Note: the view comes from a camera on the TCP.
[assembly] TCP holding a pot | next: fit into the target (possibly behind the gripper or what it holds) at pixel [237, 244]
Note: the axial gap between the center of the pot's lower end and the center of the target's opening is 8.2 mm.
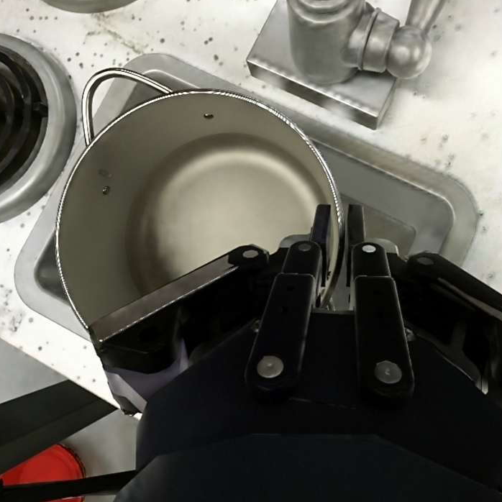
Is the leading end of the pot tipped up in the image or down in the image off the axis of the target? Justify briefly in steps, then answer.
Leading end at (235, 238)
50 mm back along its center line: (205, 234)
If it were straight, that would be at (204, 226)
The difference has a component of 7.6 px down in the image
At about 2.15 px/mm, that's 7.6 / 2.15 = 3.5 mm
Its back end leans asin(3.5 / 50) = 4° that way, so its leading end points up in the image
Answer: up

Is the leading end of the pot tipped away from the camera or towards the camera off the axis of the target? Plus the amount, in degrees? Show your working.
Leading end at (235, 238)
50 mm back along its center line: (205, 234)
If it were straight, that would be at (204, 226)
The difference has a component of 3.2 px towards the camera
At about 2.06 px/mm, that's 3.2 / 2.06 = 1.6 mm
Its back end leans asin(1.6 / 50) = 2° that way, so its leading end points away from the camera
Answer: away, 2°
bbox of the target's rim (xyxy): [27, 64, 462, 456]
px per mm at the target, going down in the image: 1.6
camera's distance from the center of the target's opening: 24.0 cm
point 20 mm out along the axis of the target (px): (227, 240)
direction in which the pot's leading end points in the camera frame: [0.07, 0.04, 1.00]
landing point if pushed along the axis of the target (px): (239, 240)
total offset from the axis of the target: 3.0 mm
